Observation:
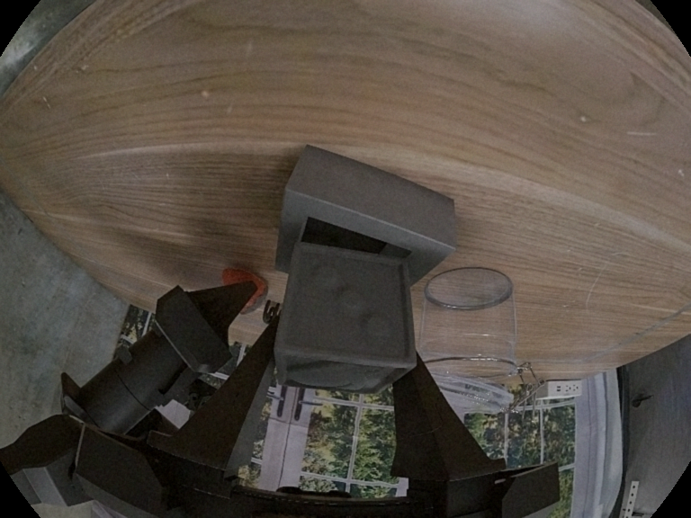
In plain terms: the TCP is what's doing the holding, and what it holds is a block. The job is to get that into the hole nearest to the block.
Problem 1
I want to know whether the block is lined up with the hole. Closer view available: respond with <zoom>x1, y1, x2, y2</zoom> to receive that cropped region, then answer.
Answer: <zoom>230, 200, 490, 460</zoom>
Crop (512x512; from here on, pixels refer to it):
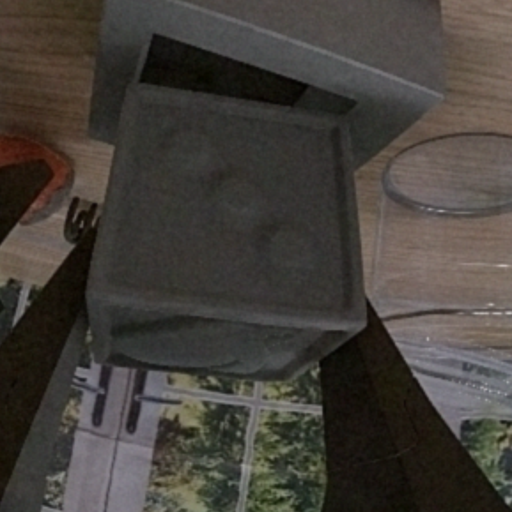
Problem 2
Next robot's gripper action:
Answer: Swing the block's back end 7° left and 10° farther from the camera, pivoting on its leading end. Turn it 6° clockwise, as seen from its back end. Move the block 1.4 mm left and 2.4 mm closer to the camera. Then push it straight in.
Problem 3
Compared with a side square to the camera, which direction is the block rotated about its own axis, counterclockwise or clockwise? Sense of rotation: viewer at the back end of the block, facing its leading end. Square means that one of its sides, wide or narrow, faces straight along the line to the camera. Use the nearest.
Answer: clockwise
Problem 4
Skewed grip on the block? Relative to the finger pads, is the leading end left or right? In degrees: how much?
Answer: 1° left
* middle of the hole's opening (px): (225, 119)
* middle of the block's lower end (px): (220, 160)
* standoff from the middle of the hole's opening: 12.1 mm
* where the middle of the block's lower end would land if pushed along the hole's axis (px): (229, 124)
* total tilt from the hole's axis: 12°
